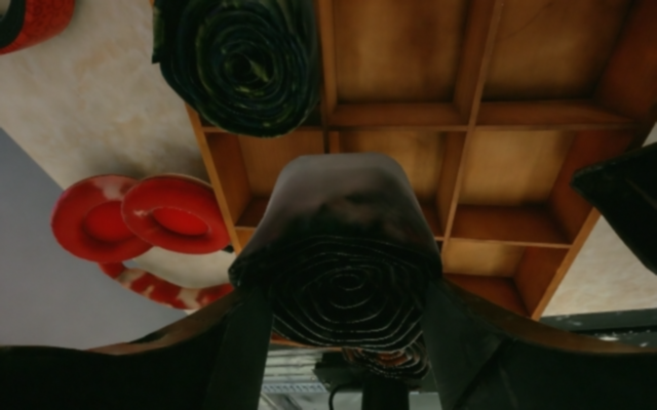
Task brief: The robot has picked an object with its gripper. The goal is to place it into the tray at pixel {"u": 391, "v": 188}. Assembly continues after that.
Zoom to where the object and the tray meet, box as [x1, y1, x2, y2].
[170, 10, 560, 400]
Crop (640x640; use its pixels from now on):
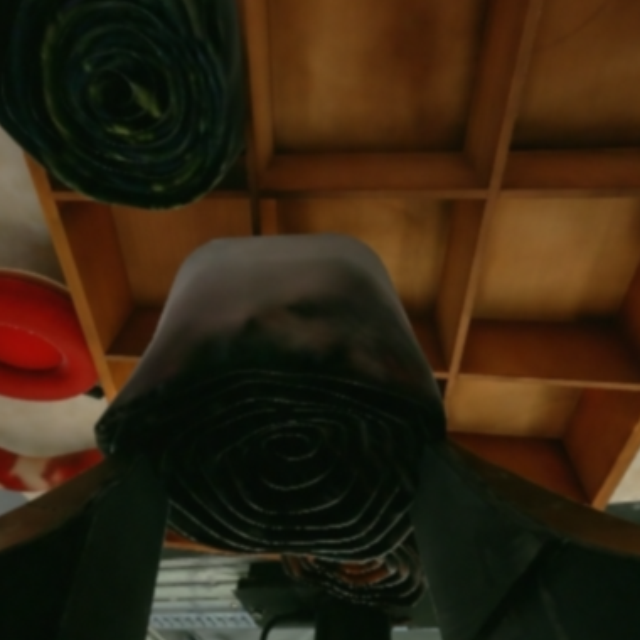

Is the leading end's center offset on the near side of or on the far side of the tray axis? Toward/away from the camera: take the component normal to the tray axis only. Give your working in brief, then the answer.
Leading end at [281, 330], tray at [362, 293]
Gap along the axis ≈ 22.7 mm
Pushed straight in, it lands at [287, 299]
Its miss has a component of 10.9 px to the far side
Scale that way ≈ 2.02 px/mm
Offset = 10.9 / 2.02 = 5.4 mm
=> Far side

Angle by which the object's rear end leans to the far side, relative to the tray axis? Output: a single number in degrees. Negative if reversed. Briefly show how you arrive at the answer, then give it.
If it were straight, the object would be seen about 37° from end-on
It's seen about 36° from end-on
Its rear end leans 37 - 36 = 1° to the near side, so its leading end points to the far side
=> -1

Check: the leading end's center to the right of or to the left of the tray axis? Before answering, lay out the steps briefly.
Leading end at [281, 330], tray at [362, 293]
Gap along the axis ≈ 22.7 mm
Pushed straight in, it lands at [287, 299]
Its miss has a component of 74.4 px left
Scale that way ≈ 2.41 px/mm
Offset = 74.4 / 2.41 = 30.9 mm
=> Left

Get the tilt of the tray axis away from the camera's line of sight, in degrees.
32

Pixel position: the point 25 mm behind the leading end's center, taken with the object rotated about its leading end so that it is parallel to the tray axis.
[272, 373]

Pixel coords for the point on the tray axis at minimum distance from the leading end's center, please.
[363, 325]
